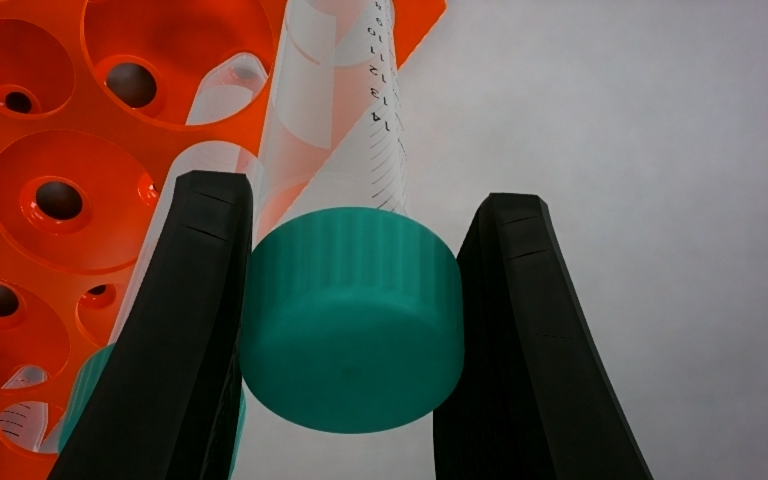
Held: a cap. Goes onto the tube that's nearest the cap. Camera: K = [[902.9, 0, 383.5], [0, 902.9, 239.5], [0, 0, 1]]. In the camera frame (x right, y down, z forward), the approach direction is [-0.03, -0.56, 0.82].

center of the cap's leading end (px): [352, 287]
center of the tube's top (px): [329, 245]
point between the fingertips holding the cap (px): [356, 227]
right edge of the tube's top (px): [415, 246]
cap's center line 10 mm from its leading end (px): [352, 367]
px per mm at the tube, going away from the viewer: 8.3
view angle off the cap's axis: 45.8°
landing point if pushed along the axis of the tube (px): [352, 269]
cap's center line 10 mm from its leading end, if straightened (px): [353, 355]
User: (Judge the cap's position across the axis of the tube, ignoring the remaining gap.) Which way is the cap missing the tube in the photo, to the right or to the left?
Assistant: It's missing it to the right.
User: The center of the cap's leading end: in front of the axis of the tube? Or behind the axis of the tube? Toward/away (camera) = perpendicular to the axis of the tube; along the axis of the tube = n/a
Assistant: behind
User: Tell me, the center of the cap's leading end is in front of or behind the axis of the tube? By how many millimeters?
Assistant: behind, 2.9 mm
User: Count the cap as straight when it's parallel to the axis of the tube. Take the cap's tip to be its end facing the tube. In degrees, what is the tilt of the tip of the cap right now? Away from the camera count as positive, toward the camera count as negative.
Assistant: -8.5°
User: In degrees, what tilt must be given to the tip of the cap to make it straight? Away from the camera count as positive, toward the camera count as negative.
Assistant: +8.5°
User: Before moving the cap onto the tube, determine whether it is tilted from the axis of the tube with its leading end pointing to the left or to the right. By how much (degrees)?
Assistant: right, 0.4°
